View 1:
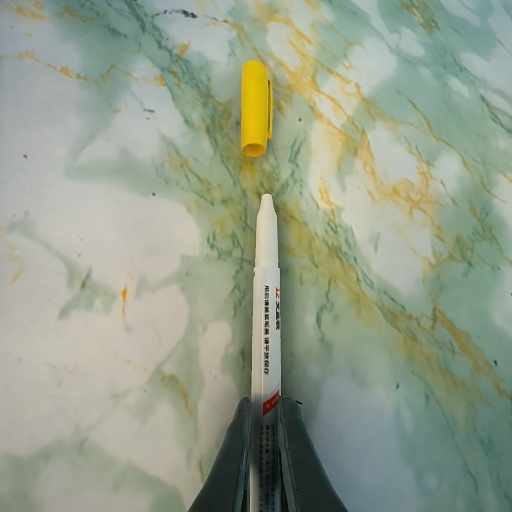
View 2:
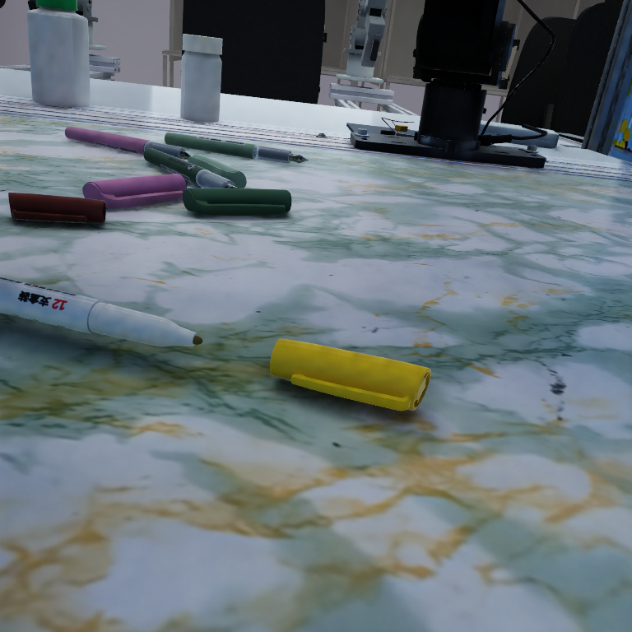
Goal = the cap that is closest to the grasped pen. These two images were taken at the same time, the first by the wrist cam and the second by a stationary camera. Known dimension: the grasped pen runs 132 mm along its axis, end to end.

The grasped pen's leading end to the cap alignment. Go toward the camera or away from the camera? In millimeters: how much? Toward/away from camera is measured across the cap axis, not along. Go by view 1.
away, 2 mm
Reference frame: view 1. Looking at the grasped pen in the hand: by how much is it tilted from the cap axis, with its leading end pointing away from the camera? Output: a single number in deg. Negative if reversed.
0.4
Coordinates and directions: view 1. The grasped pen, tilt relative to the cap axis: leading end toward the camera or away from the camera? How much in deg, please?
away, 0.4 degrees
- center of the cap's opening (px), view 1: (254, 150)
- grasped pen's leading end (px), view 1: (267, 190)
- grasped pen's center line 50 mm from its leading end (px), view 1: (266, 314)
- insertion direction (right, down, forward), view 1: [0.01, -0.98, 0.21]
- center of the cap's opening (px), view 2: (276, 356)
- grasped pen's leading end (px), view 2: (202, 341)
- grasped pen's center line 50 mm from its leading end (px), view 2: (45, 305)
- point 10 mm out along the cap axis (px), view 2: (242, 349)
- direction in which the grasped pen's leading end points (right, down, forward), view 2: [0.96, 0.20, -0.21]
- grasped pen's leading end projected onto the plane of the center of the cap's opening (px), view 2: (270, 356)
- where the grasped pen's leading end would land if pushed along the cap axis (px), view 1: (267, 148)
